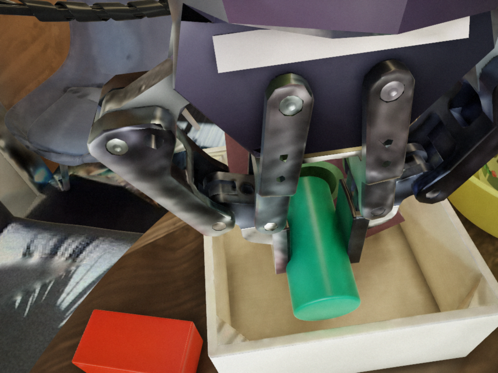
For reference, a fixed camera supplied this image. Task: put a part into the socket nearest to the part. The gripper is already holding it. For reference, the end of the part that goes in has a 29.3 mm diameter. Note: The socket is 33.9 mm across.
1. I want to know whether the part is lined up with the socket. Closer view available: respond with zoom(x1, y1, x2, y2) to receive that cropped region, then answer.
zoom(180, 90, 420, 330)
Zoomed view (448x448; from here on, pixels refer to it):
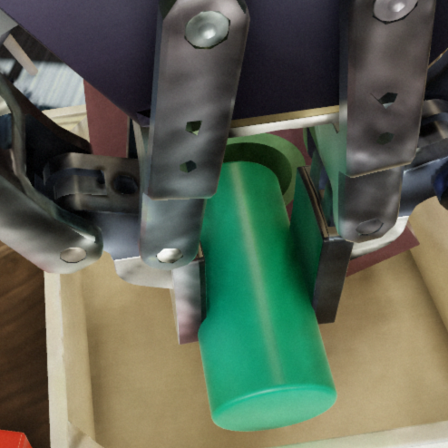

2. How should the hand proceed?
Swing the part's back end 5° to the near side, pivoting on its leading end. Move the part 2 mm right. Then push it straight in.
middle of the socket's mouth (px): (231, 185)
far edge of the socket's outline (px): (241, 221)
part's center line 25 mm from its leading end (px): (245, 271)
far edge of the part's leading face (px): (233, 218)
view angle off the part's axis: 56°
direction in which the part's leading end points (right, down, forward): [-0.12, -0.80, 0.59]
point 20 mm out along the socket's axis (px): (247, 243)
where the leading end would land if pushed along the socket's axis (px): (224, 187)
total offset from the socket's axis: 2 mm
